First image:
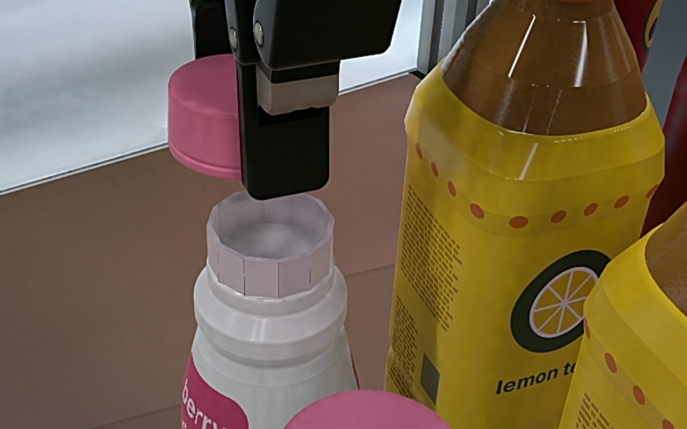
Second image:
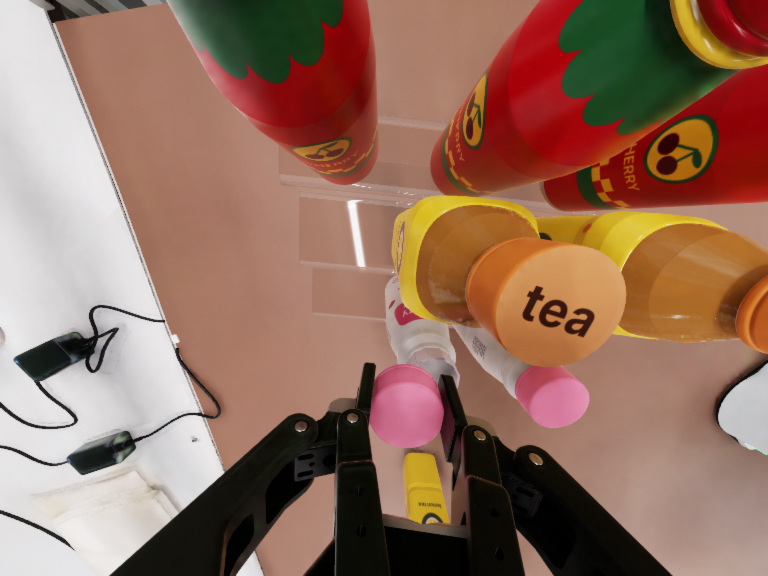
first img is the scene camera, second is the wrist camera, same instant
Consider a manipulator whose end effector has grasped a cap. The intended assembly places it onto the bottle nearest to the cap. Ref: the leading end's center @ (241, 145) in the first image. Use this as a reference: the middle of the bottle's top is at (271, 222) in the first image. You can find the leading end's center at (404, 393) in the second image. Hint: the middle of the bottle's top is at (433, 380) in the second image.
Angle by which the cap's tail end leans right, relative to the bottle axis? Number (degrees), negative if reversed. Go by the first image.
+2

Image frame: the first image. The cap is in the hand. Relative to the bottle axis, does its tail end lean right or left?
Right

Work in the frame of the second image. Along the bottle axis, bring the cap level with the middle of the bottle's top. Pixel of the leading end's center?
(402, 380)

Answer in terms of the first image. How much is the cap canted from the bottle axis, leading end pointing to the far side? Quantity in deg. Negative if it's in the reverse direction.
-4

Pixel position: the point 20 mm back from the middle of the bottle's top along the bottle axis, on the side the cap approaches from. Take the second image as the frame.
(441, 403)

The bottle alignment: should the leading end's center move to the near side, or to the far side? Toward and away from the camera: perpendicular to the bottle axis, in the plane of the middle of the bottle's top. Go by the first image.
Near side

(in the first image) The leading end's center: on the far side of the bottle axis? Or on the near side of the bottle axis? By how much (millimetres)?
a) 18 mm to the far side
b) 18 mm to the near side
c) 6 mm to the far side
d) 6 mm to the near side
a

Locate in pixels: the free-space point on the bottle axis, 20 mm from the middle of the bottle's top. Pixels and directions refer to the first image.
(271, 159)

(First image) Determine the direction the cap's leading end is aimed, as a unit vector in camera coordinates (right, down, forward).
[-0.08, 0.84, 0.53]

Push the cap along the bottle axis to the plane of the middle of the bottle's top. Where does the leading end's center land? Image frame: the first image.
(242, 183)

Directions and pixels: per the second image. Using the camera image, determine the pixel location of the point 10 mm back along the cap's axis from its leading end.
(405, 405)

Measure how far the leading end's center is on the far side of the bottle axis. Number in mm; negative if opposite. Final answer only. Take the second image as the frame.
-5
